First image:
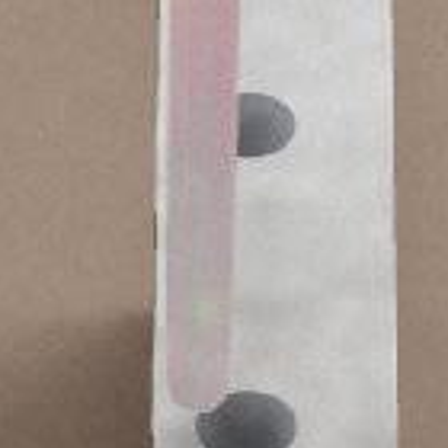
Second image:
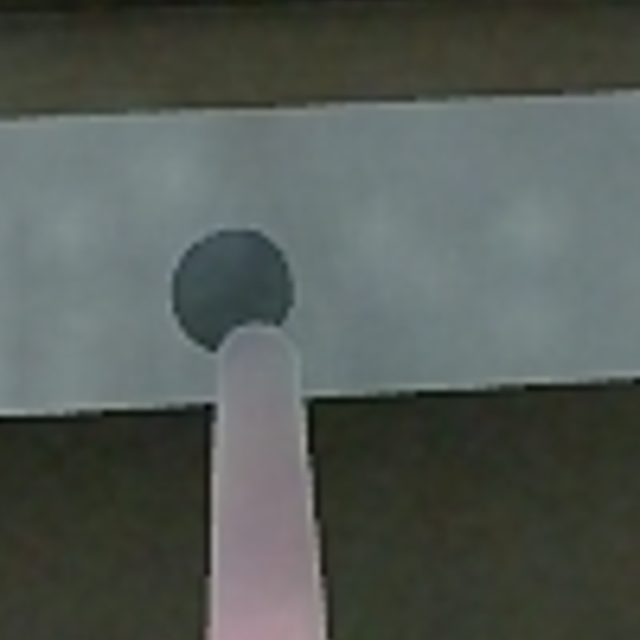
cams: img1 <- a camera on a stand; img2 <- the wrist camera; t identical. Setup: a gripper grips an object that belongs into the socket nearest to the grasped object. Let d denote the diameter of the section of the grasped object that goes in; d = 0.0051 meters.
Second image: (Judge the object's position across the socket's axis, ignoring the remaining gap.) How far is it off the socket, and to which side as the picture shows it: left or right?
0.8 mm to the right
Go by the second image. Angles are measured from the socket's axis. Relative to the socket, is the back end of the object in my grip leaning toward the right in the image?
No
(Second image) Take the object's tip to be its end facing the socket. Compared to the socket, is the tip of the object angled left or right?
Right.
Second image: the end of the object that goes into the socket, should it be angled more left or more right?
left
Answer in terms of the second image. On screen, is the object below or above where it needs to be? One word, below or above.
below
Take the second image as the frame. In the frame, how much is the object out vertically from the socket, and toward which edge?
3.5 mm, toward the bottom edge
